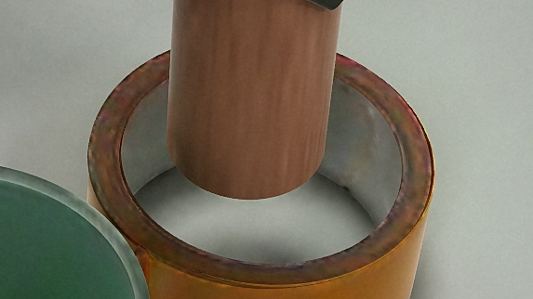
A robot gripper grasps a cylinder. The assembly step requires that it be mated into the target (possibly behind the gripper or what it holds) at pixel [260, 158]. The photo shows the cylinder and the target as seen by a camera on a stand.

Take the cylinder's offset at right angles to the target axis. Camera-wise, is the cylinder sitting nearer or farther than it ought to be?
farther
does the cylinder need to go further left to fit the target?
no
